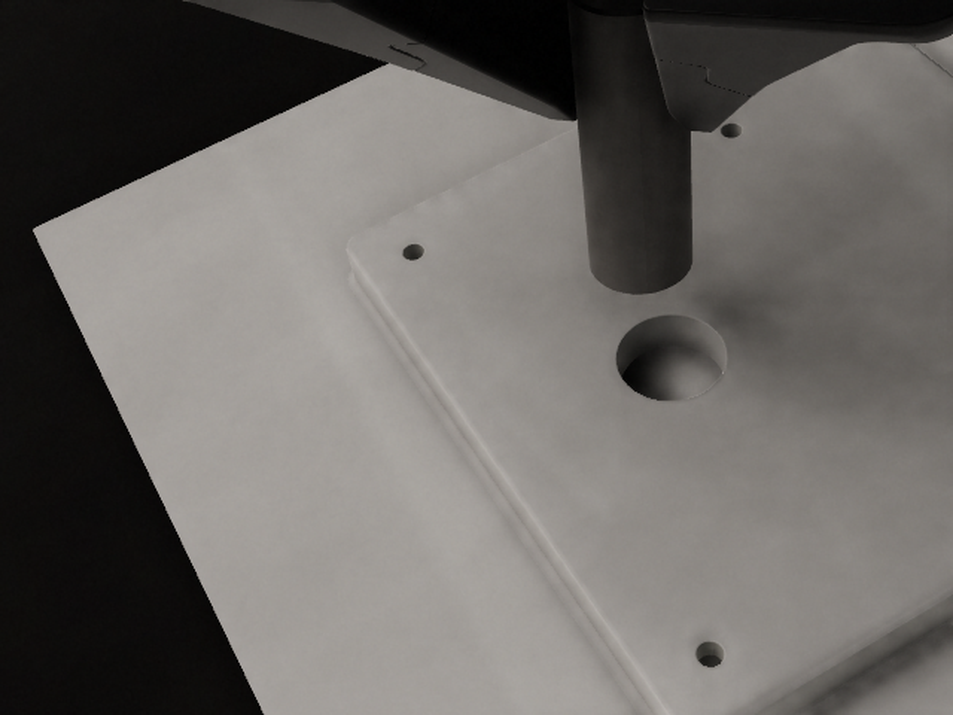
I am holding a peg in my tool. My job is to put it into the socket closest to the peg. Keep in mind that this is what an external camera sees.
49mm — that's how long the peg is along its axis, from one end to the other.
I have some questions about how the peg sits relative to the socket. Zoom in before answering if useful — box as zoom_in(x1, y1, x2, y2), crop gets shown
zoom_in(320, 0, 880, 560)
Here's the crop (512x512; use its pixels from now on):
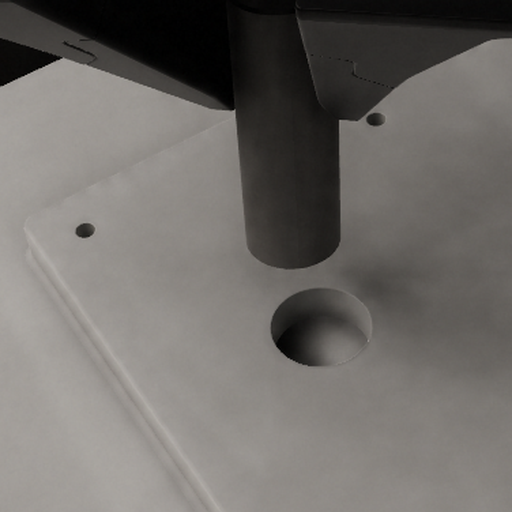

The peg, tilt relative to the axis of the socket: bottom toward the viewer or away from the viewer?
Toward

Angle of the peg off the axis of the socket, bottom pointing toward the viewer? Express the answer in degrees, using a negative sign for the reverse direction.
7
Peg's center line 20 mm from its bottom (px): [288, 144]
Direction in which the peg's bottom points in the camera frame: [0.12, 0.70, 0.70]
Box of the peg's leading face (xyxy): [246, 208, 340, 271]
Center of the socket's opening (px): [320, 325]
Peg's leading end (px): [293, 239]
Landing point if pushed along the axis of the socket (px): [296, 288]
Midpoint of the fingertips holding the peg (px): [284, 93]

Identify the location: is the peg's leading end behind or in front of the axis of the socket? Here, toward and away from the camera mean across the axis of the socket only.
Behind
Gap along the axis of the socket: 13.2 mm
